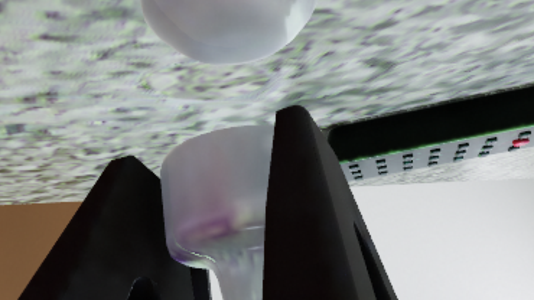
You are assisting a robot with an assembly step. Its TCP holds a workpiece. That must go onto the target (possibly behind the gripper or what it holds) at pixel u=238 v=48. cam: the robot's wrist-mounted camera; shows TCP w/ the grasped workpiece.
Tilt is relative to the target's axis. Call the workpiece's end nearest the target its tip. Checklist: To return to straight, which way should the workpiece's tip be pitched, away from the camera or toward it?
The tip should be pitched 8° toward the camera.
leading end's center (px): (238, 156)
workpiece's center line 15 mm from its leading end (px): (251, 261)
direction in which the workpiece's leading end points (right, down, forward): [-0.15, -0.83, 0.54]
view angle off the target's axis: 66 deg
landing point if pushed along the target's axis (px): (225, 50)
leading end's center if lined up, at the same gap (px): (252, 153)
